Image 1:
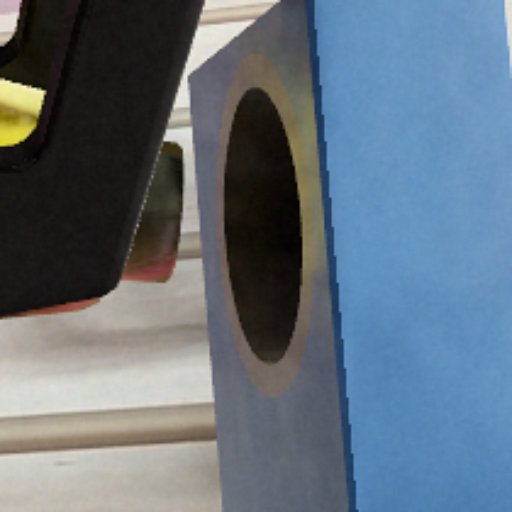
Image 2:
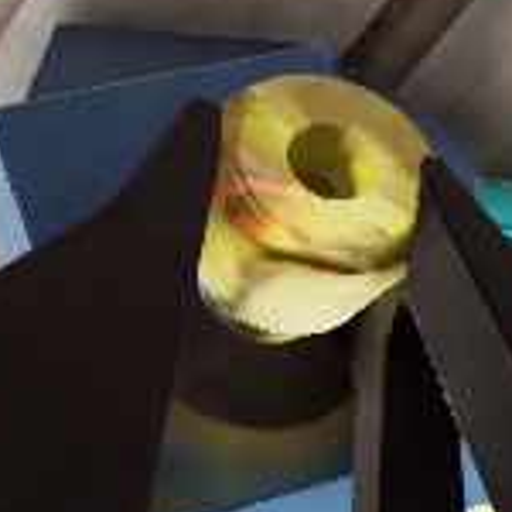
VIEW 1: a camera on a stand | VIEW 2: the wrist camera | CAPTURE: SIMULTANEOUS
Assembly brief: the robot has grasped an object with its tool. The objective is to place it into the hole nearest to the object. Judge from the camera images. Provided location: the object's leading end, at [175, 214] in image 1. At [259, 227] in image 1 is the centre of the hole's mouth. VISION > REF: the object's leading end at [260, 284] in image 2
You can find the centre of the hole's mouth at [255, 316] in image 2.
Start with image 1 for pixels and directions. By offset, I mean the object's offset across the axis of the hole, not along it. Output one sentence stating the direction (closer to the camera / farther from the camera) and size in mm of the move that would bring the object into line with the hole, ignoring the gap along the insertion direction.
Move it 1.3 mm farther from the camera.
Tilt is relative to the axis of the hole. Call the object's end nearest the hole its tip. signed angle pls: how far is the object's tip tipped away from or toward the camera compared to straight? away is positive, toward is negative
-6°
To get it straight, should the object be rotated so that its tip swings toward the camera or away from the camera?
Away from the camera
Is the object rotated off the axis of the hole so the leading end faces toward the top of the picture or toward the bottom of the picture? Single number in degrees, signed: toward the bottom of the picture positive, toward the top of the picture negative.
7
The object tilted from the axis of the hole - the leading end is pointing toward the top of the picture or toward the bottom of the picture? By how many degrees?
7° down
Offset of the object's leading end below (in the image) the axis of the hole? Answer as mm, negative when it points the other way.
-1.7
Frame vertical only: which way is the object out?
Toward the top
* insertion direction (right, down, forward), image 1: [0.96, -0.06, 0.28]
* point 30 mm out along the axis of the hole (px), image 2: [302, 131]
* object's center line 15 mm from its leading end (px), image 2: [305, 206]
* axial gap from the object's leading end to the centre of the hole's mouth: 8.5 mm
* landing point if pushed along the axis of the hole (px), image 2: [249, 331]
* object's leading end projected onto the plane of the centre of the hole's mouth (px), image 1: [262, 209]
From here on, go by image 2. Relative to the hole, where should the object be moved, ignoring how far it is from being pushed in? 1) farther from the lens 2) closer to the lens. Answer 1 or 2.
1
